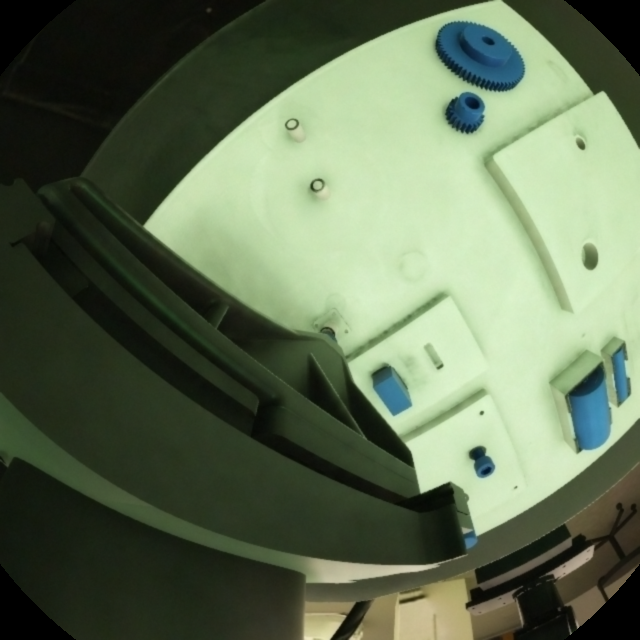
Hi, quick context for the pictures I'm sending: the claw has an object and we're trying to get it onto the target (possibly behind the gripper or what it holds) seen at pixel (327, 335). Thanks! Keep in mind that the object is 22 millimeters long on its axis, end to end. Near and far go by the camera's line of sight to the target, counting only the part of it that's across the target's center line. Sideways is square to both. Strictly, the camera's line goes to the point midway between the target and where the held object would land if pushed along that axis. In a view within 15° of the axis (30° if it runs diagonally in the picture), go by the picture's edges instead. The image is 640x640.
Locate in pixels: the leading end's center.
[324, 344]

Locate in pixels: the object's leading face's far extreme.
[318, 354]

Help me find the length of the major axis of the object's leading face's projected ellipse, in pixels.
28 px

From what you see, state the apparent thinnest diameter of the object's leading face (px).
25 px

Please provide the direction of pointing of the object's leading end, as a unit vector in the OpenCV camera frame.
[0.24, -0.28, 0.93]

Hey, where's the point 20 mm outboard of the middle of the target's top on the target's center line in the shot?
[320, 346]

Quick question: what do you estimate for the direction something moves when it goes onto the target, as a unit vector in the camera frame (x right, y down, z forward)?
[0.18, -0.20, 0.96]

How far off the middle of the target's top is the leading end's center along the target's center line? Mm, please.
2.7 mm

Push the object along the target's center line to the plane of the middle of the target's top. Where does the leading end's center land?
[325, 342]

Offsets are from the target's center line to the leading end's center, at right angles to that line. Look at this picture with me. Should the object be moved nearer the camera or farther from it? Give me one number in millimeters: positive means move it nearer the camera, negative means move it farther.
+4.2 mm

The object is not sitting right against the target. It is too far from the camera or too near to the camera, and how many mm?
Too far from the camera, by 4.2 mm.

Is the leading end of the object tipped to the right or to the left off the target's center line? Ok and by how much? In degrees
Hard to tell from this view: probably between 6 degrees left and 23 degrees right. I'd look again from closer, or from another side.

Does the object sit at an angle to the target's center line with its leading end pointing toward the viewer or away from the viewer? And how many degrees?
Unclear from this view: probably between 17 degrees toward and 11 degrees away. A closer look or another angle would help.
